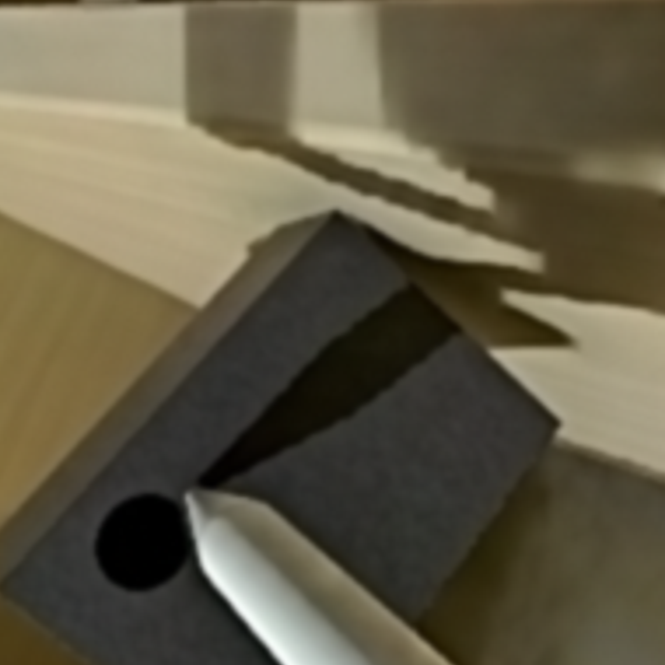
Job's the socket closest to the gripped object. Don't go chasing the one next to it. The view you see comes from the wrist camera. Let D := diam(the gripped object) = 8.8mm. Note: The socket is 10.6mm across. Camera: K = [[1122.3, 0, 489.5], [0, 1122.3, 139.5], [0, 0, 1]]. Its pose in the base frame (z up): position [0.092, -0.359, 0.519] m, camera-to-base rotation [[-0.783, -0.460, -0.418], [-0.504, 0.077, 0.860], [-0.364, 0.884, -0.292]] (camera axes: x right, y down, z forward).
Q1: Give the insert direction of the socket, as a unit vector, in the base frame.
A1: [-0.13, 0.99, 0.00]

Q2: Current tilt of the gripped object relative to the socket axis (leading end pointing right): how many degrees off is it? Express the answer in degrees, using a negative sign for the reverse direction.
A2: -8

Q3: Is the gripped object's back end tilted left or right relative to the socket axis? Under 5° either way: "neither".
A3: right

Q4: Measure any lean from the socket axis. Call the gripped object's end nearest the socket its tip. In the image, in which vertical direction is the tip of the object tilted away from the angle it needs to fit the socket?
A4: Up

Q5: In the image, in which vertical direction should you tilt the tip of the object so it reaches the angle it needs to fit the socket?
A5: Down

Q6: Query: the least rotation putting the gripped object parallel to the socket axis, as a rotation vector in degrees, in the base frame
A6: [5, 1, 11]

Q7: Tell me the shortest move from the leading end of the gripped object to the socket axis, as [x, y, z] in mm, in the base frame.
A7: [2.5, 0.3, 6.7]

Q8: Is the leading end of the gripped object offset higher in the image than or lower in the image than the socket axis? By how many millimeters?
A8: higher, 5 mm

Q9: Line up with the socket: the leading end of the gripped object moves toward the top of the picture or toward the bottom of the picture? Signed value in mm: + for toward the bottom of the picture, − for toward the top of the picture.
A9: 5

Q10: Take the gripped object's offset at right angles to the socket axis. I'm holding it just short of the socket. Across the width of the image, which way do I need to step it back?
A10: To the left.
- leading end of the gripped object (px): (192, 493)
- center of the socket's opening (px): (144, 542)
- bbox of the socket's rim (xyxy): [95, 493, 192, 591]
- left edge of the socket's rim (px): (95, 546)
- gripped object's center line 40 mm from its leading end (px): (331, 634)
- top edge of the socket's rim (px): (146, 493)
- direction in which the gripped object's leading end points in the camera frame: [-0.52, -0.03, 0.85]

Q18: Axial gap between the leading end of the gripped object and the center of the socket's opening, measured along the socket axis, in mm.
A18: Can't tell exactly when looking along the axis: roughly 0 to 9 mm. A look from the side would settle it.
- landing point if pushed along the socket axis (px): (191, 492)
